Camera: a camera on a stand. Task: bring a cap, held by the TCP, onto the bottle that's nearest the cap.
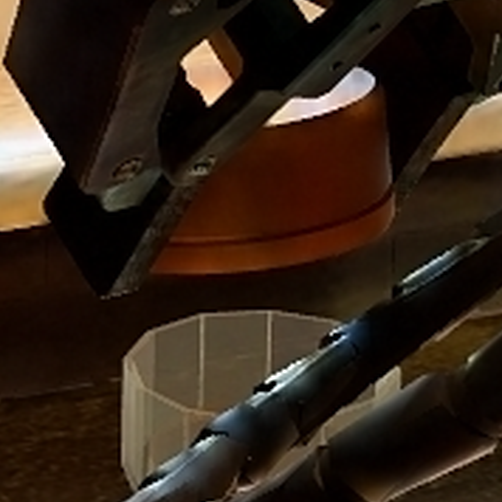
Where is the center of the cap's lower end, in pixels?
(239, 231)
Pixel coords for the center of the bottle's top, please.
(262, 365)
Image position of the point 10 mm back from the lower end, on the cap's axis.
(234, 174)
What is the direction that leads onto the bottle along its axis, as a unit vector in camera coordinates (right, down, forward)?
[-0.04, 0.91, 0.41]
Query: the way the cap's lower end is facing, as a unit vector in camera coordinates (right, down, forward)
[0.07, 0.96, 0.29]
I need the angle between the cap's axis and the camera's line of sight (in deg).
75.0
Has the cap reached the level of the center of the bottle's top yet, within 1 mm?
No
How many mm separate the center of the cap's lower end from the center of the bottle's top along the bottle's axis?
28 mm
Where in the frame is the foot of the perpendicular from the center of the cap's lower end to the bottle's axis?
(267, 216)
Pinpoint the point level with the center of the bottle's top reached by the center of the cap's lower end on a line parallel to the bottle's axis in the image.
(234, 380)
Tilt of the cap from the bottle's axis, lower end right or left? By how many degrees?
6.2° right
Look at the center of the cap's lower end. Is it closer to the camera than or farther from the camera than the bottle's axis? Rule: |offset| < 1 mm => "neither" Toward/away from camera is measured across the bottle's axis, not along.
Closer
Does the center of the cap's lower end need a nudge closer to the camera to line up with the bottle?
No
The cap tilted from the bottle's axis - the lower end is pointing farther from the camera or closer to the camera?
Closer
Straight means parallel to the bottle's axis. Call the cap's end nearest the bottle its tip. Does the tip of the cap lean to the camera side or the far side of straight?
It leans to the camera side, by 7.5°.
